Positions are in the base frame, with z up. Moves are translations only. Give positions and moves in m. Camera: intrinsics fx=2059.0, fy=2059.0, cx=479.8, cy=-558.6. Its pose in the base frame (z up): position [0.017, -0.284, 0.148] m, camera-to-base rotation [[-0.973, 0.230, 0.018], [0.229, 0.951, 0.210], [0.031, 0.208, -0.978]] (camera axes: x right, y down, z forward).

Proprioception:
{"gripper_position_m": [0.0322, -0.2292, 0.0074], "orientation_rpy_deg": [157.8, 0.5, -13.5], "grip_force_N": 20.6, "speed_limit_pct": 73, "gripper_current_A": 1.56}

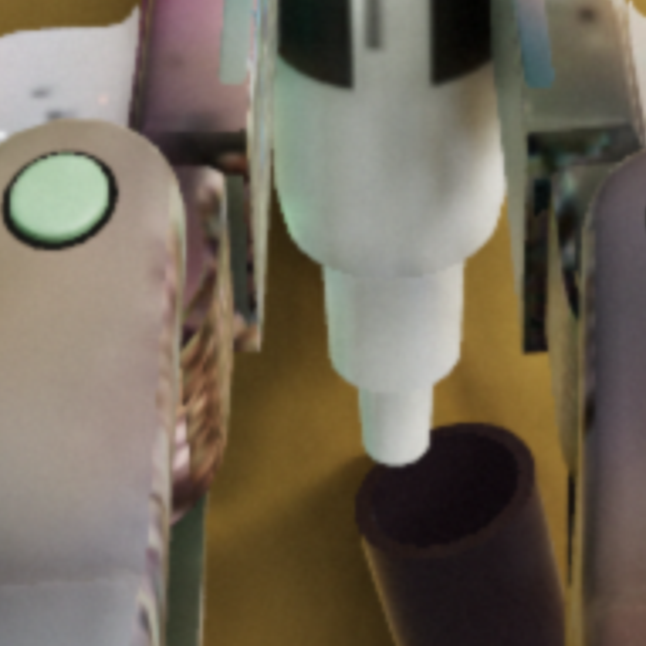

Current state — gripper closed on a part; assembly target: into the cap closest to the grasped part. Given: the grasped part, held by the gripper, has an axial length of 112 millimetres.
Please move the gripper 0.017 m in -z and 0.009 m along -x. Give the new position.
[0.0232, -0.2292, -0.0096]
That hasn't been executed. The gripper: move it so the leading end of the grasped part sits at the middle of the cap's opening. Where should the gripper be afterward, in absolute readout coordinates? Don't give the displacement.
[0.0298, -0.2234, 0.0063]
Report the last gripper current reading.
1.56 A
